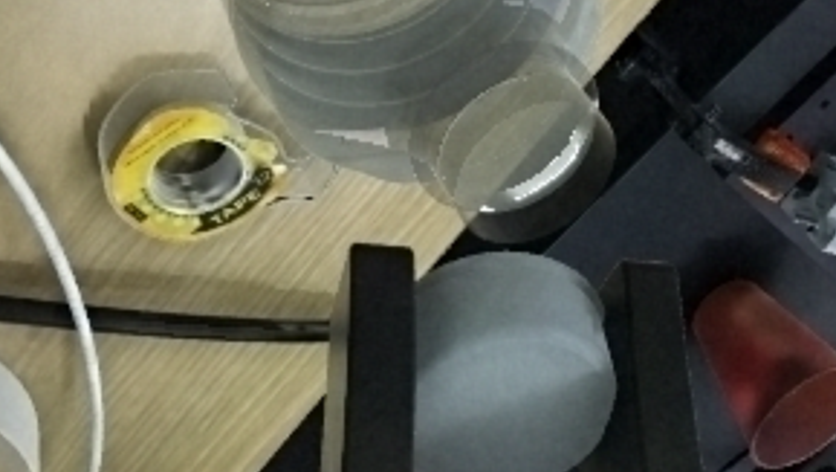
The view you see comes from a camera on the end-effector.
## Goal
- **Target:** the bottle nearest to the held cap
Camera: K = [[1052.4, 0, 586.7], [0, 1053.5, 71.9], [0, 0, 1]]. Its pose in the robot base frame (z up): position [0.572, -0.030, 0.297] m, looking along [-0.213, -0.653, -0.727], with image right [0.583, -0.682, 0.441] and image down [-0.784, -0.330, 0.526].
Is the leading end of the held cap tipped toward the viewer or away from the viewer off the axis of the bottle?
Away
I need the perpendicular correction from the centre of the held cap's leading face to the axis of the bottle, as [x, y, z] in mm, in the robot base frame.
[13.7, -9.6, 0.0]
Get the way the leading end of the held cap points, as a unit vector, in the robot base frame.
[0.08, -0.26, -0.96]
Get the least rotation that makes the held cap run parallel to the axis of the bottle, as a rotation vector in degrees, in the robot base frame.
[15, 4, 0]
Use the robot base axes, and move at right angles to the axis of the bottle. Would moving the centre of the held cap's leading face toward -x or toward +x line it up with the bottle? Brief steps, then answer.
Move to the right ≈ 16.7 mm, along [0.86, -0.50, 0.00]
Move away from the viewer ≈ 1.4 mm, along [-0.50, -0.86, 0.00]
x: 16.7 × 0.86 + 1.4 × -0.5 = 13.7 mm
=> +x
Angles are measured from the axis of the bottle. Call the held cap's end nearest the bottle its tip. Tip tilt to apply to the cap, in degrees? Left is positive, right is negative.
+11°
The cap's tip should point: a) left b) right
a
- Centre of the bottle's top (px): [518, 145]
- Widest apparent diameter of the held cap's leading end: 236 px
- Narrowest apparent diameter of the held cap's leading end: 173 px
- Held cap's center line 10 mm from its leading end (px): [503, 403]
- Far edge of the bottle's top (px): [545, 197]
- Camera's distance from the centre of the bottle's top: 15.7 cm
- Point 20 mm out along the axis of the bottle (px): [576, 231]
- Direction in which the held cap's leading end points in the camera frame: [-0.20, -0.48, 0.85]
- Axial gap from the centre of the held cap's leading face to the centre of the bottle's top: 29.5 mm
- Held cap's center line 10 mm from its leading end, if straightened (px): [524, 404]
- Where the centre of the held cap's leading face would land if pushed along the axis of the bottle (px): [416, 199]
